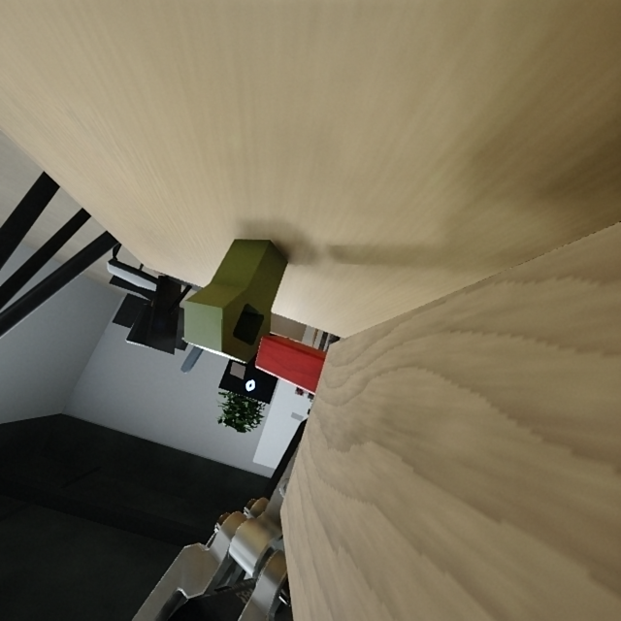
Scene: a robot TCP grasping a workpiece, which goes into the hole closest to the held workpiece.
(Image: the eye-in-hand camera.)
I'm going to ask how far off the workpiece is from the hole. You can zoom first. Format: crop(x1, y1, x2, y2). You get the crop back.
crop(210, 270, 360, 420)
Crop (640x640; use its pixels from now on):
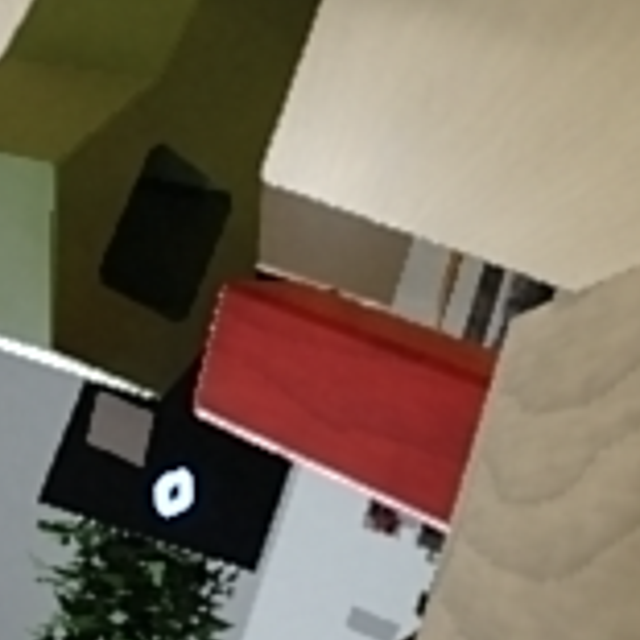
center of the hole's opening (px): (170, 235)
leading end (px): (246, 342)
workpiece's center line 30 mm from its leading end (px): (429, 417)
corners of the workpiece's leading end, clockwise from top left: (217, 276), (302, 278), (271, 401), (183, 411)
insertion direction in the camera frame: [-0.87, -0.15, 0.47]
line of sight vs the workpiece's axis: 53.2°
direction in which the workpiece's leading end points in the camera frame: [-0.83, -0.23, 0.51]
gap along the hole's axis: 11.9 mm
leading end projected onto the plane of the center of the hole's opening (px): (178, 323)
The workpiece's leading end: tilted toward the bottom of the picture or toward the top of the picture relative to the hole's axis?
up
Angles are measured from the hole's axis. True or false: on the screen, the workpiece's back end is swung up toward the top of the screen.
False
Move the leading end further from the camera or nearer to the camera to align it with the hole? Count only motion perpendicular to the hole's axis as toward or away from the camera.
nearer
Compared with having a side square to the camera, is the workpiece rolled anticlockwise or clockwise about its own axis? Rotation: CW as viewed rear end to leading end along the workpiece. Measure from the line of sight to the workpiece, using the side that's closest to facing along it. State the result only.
anticlockwise
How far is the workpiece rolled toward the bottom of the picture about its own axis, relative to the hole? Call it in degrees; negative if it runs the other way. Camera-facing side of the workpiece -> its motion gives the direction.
19.3
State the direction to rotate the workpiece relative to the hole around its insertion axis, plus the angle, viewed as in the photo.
clockwise, 19.3°
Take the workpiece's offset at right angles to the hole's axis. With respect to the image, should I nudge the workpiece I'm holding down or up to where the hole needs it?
up
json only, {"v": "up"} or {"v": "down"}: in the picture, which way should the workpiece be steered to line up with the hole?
{"v": "up"}
